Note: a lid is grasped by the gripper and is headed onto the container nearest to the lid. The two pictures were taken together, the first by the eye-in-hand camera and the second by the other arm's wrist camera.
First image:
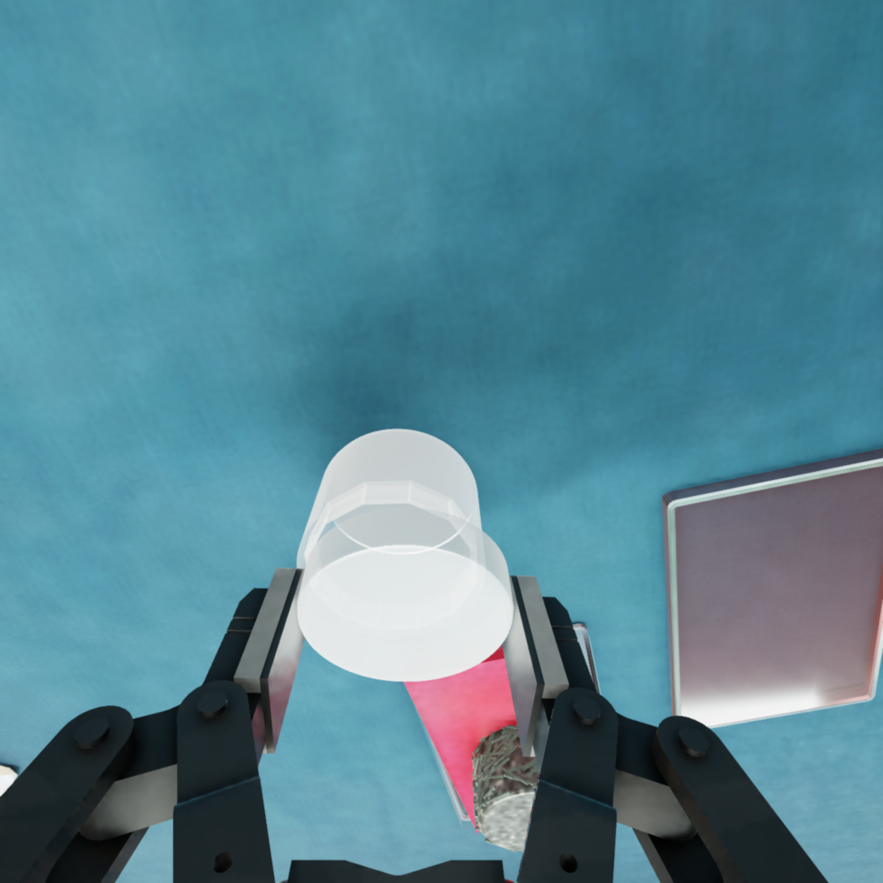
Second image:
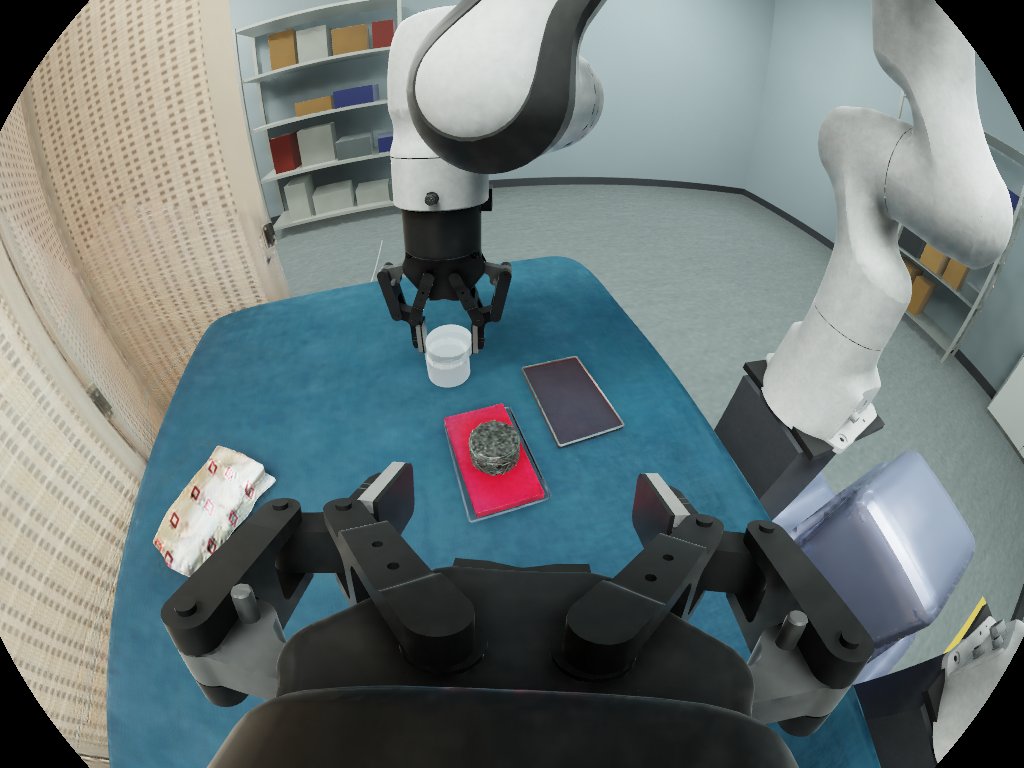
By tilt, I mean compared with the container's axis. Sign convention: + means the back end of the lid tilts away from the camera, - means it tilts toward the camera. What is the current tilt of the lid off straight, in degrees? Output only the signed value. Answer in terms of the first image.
+6
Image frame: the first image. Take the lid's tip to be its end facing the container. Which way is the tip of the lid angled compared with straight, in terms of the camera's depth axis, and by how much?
Toward the camera, 6°
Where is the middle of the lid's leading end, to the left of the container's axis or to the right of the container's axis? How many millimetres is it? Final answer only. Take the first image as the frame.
Right, 4.3 mm
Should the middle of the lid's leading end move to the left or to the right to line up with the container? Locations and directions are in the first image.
Left
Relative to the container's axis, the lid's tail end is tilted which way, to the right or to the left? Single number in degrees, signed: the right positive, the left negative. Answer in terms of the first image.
1
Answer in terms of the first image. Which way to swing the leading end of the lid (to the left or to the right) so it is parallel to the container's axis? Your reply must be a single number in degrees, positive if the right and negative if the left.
1
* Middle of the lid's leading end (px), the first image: (407, 583)
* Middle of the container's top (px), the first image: (392, 569)
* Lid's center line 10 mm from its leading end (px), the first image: (406, 614)
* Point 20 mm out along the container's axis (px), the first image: (386, 626)
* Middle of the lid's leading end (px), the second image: (449, 347)
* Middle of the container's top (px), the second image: (446, 350)
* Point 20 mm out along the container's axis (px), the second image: (444, 337)
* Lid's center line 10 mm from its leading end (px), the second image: (449, 341)
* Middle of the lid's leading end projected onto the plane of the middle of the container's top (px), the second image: (450, 350)
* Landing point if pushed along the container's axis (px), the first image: (408, 570)
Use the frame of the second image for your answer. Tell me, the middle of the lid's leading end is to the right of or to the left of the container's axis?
Right
